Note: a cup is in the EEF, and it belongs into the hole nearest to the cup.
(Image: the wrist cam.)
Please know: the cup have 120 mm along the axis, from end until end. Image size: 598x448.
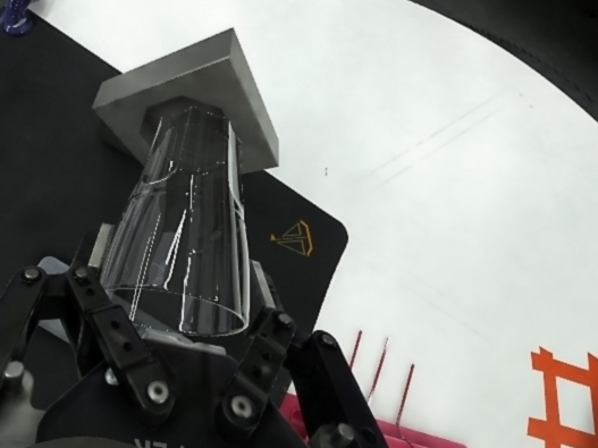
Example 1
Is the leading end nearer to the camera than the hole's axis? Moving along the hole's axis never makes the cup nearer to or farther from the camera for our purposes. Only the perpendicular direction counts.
No

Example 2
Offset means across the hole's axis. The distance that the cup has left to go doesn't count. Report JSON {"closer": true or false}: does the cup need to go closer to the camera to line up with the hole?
{"closer": true}

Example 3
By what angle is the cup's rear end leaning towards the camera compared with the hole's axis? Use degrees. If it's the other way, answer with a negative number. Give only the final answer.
0

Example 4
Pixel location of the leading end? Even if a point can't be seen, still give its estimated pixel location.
[196, 139]

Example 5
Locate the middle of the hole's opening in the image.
[186, 134]

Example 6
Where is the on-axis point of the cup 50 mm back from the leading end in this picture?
[186, 199]

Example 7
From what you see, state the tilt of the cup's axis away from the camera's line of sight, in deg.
47°

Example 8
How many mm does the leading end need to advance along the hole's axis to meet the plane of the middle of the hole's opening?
1 mm

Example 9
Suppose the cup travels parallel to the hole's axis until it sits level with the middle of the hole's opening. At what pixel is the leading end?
[196, 139]

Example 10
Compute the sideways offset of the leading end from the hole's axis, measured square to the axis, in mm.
8 mm
